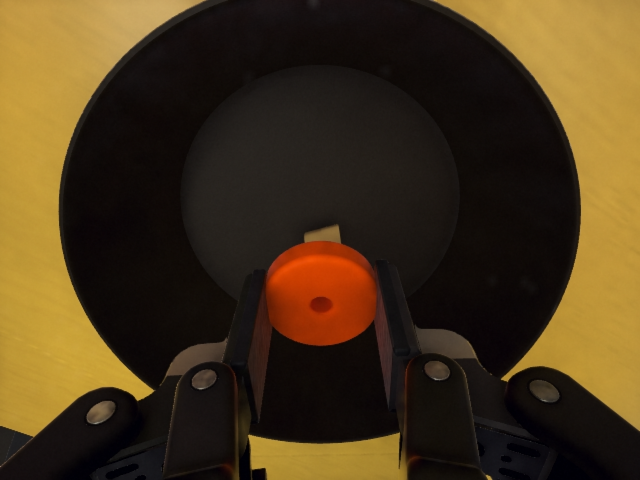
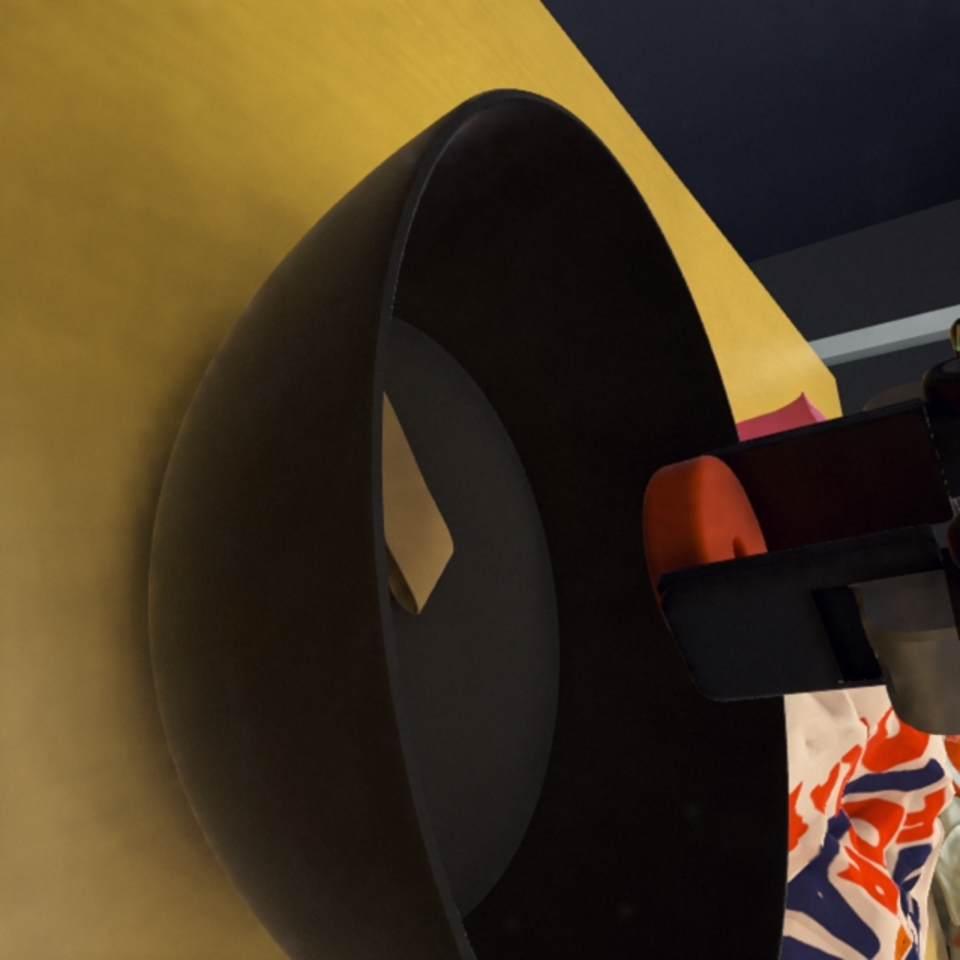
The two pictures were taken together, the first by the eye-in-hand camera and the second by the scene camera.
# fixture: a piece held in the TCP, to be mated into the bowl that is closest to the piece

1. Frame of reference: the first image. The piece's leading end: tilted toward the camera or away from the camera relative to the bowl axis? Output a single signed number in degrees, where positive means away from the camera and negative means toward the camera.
-5.3
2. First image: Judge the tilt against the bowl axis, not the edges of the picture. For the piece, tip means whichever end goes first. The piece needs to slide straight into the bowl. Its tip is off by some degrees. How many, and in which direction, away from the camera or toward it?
5.3 degrees, toward the camera.
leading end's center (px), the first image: (320, 285)
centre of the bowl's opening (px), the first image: (319, 279)
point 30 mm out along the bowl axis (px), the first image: (318, 340)
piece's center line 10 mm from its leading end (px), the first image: (321, 305)
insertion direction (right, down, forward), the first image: [0.00, -0.44, 0.90]
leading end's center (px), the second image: (685, 567)
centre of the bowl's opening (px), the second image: (670, 570)
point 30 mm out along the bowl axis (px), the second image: (850, 547)
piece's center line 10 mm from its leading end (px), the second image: (740, 556)
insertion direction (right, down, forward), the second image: [-0.85, 0.18, 0.50]
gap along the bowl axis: 3.0 mm
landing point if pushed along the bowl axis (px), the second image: (669, 569)
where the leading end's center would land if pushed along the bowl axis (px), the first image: (320, 280)
